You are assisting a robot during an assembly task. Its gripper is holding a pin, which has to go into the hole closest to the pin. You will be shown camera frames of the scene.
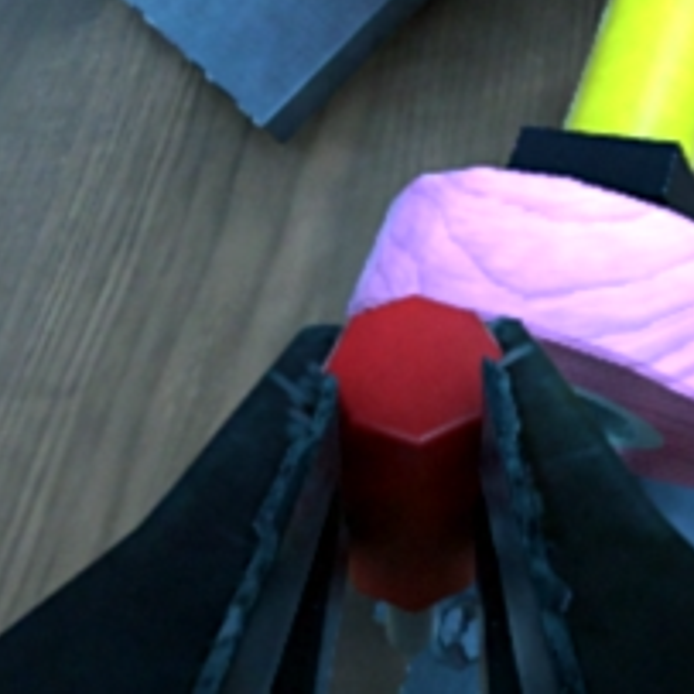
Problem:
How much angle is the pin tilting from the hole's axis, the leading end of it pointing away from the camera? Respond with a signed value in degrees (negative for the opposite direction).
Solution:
20

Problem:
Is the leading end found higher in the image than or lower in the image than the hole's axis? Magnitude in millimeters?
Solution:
lower, 4.1 mm

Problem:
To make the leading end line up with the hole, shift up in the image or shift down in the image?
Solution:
up

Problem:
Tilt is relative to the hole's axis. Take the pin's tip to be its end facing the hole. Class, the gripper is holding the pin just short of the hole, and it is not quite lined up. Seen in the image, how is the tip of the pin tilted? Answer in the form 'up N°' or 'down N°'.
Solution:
down 22°

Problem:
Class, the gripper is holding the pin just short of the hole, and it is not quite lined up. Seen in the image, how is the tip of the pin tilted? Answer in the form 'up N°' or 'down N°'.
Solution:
down 22°

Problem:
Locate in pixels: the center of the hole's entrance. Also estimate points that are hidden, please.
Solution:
(459, 629)

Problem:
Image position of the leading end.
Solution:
(410, 650)

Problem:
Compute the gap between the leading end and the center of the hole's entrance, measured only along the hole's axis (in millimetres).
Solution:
13.9 mm

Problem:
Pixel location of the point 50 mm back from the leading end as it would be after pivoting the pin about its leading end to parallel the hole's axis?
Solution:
(150, 557)

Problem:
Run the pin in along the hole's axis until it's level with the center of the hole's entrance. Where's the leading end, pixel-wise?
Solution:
(456, 666)
